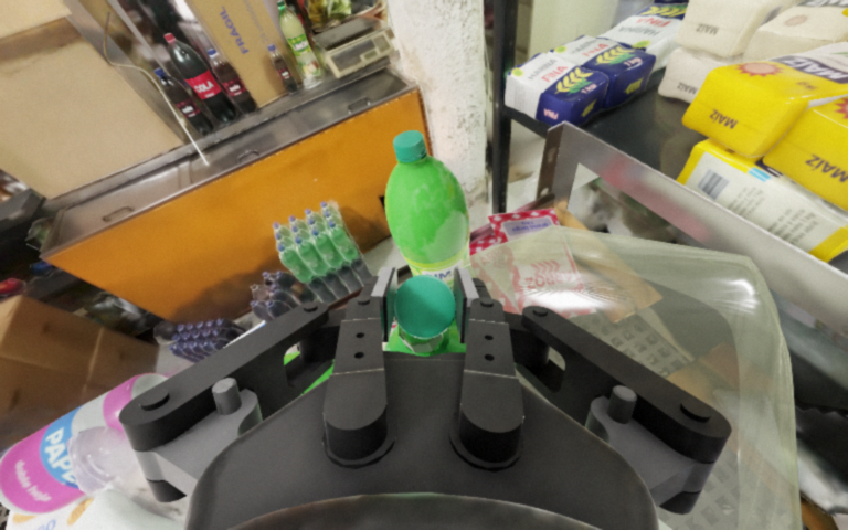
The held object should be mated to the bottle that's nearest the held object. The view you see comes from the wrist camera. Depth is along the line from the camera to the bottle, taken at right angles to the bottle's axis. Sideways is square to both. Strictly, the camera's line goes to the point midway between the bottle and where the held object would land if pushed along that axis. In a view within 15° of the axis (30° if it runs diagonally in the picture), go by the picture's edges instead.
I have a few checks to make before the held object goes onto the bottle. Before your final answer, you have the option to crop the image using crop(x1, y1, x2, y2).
crop(370, 280, 500, 410)
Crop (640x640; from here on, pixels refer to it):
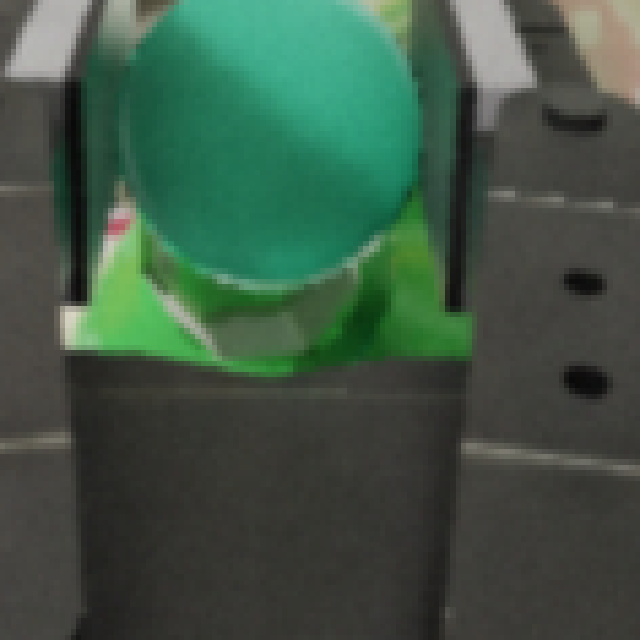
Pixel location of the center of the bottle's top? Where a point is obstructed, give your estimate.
(239, 218)
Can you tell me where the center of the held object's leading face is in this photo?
(270, 140)
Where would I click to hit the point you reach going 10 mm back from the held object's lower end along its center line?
(269, 129)
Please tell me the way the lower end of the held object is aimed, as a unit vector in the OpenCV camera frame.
[0.01, 0.25, 0.97]
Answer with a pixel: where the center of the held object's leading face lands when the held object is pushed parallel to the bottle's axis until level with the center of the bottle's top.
(301, 214)
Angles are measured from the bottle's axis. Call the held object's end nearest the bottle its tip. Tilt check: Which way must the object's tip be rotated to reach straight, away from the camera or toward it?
The tip must be rotated 24° toward the camera.
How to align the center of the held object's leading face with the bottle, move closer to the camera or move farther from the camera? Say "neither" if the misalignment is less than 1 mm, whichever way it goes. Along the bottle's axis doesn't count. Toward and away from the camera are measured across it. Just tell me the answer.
Farther
